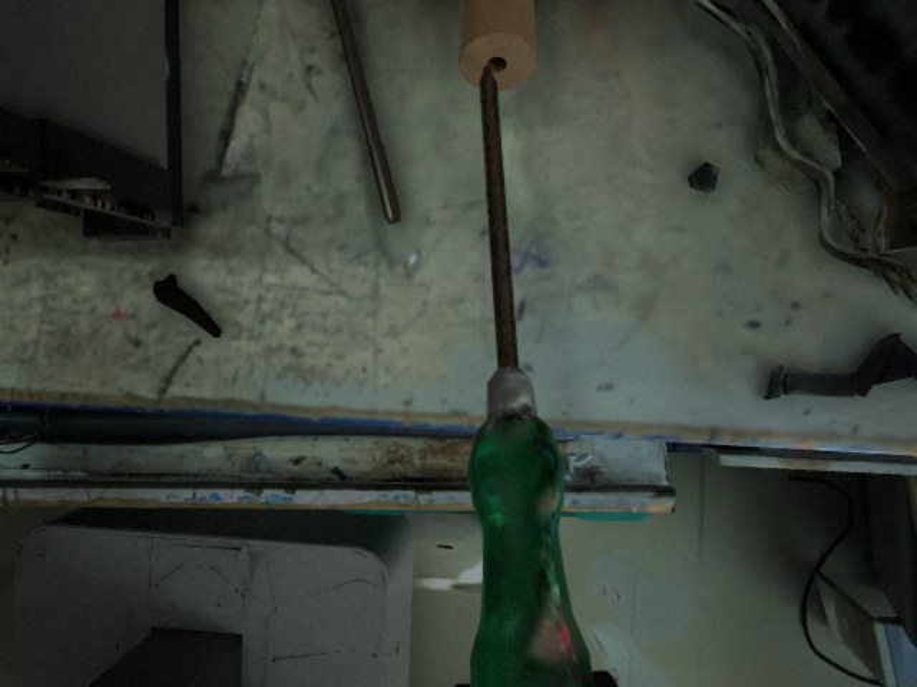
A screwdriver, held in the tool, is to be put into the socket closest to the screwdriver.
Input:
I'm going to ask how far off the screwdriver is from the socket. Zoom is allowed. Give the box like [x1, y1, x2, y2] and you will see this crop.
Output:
[400, 20, 550, 170]
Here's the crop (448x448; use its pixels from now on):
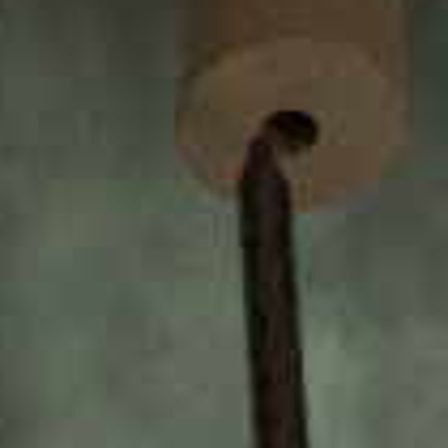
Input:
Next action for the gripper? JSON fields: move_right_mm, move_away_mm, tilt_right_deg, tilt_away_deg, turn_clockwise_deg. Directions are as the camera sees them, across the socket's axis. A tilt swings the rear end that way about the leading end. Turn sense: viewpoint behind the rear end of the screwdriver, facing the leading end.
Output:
{"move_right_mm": 2.8, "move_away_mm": 4.4, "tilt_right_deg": -3, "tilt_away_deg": 1, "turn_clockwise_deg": 0}
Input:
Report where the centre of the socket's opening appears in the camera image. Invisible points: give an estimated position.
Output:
(289, 133)
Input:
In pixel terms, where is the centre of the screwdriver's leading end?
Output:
(259, 141)
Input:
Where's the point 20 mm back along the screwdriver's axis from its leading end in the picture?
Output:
(272, 314)
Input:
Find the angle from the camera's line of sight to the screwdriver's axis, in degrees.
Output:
46
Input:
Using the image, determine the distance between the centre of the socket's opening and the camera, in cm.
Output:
21.1 cm
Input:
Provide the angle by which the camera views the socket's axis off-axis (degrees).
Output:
47
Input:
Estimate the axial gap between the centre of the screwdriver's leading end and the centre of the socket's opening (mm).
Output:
5.0
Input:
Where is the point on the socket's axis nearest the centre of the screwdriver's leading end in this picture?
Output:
(289, 174)
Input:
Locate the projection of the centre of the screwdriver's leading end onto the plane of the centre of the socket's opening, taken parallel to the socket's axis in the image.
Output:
(259, 99)
